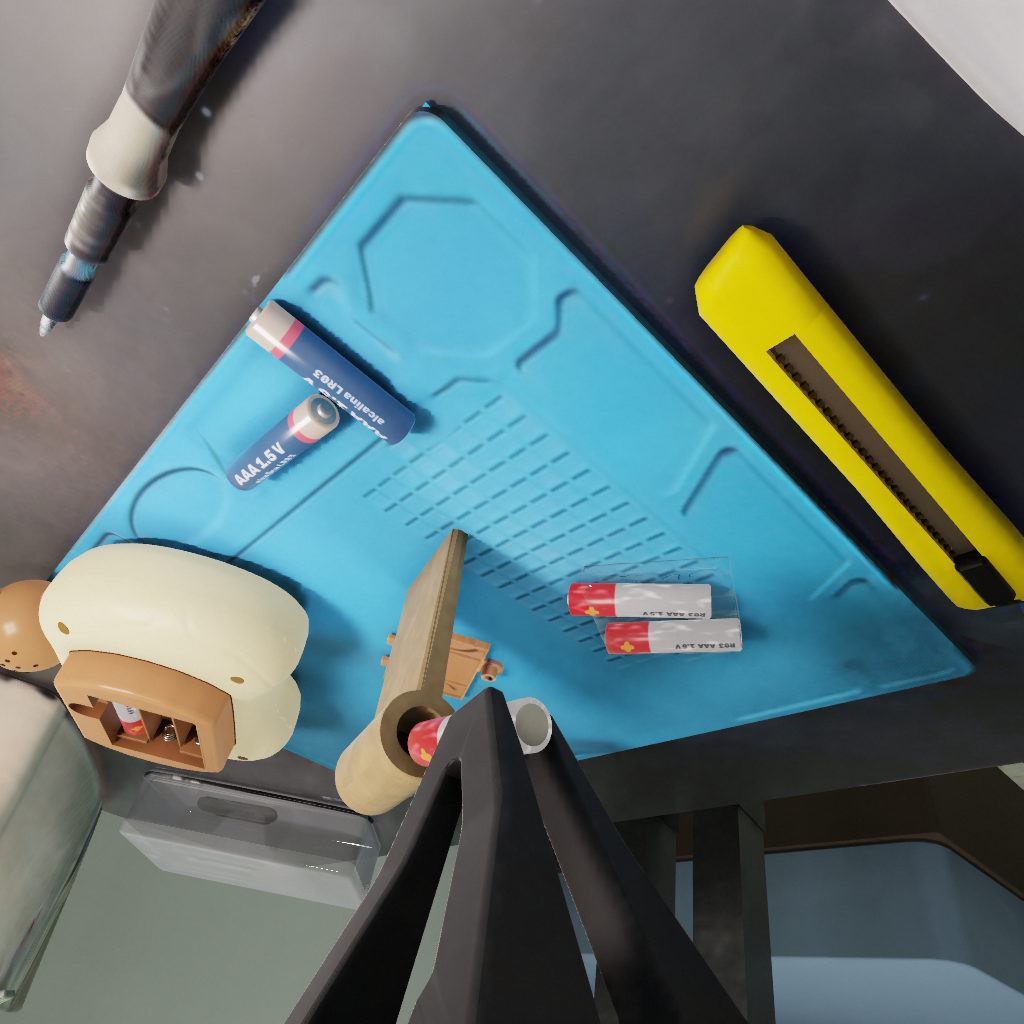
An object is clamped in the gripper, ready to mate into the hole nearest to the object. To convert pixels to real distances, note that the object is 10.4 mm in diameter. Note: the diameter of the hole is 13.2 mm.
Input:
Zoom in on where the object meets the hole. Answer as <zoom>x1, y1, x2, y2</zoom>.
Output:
<zoom>370, 680, 500, 810</zoom>
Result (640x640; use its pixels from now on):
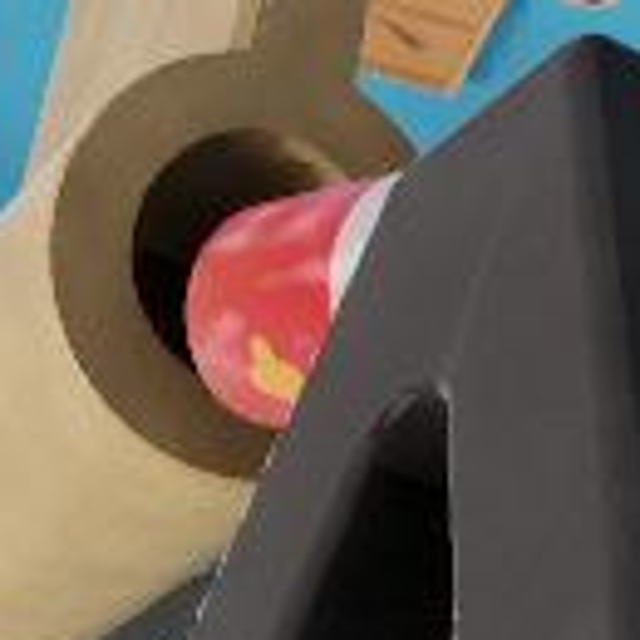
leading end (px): [266, 315]
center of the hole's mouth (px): [257, 258]
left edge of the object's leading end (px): [173, 299]
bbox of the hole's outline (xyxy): [131, 129, 380, 393]
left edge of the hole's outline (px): [131, 239]
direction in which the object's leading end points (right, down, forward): [-0.57, 0.34, 0.75]
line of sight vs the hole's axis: 26°
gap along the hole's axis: 0.0033 m
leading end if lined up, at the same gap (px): [280, 239]
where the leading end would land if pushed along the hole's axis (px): [243, 334]
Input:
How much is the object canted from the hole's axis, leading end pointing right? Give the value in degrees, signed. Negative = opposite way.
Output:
-9
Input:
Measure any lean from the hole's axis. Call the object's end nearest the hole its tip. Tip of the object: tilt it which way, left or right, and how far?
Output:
9° to the right
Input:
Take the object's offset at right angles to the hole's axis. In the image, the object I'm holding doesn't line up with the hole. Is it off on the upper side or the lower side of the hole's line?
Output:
lower
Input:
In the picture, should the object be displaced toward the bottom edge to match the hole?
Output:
No
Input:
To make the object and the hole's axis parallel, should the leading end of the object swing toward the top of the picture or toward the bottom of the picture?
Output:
down
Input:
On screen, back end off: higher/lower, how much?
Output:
Lower, 9°
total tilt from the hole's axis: 13°
